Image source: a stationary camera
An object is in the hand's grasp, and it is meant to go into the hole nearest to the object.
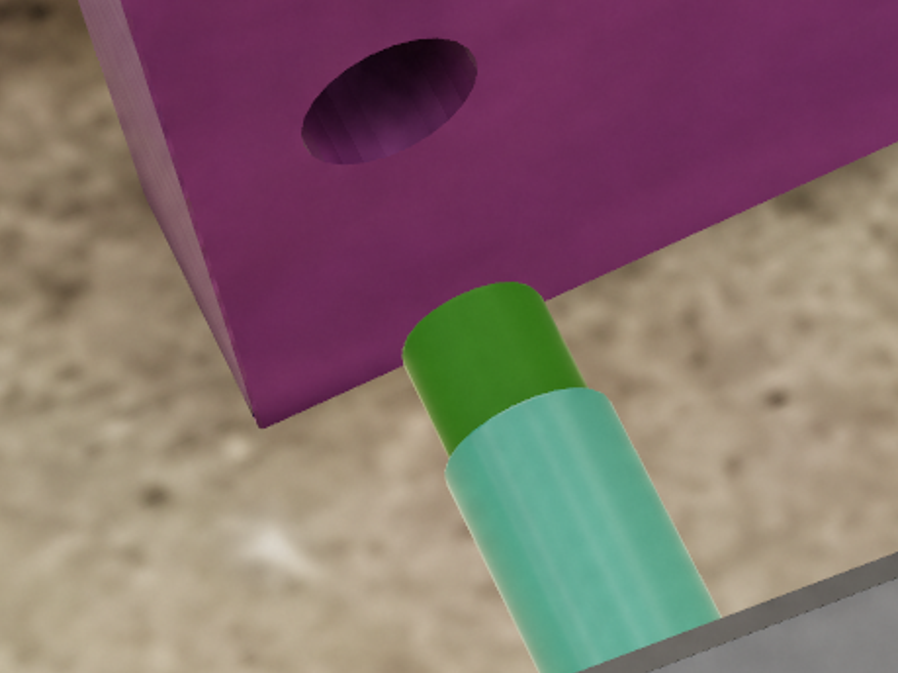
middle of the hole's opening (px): [389, 102]
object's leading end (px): [469, 325]
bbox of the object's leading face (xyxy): [399, 279, 540, 369]
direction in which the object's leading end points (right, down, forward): [-0.41, -0.80, 0.44]
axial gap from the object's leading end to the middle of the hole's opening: 31 mm
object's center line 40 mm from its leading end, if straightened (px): [604, 577]
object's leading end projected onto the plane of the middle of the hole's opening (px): [372, 142]

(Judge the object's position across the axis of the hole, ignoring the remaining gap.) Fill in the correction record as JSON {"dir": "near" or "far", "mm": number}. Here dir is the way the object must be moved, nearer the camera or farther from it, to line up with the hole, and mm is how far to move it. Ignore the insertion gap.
{"dir": "near", "mm": 7}

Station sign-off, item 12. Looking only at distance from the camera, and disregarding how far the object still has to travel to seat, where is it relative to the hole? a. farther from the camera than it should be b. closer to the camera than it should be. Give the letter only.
a

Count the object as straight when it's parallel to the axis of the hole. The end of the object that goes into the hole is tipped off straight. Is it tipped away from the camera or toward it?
toward

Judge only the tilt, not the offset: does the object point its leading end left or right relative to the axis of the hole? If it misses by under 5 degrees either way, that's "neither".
neither

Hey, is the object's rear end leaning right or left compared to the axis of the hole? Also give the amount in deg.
left, 1 degree
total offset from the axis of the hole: 8 mm
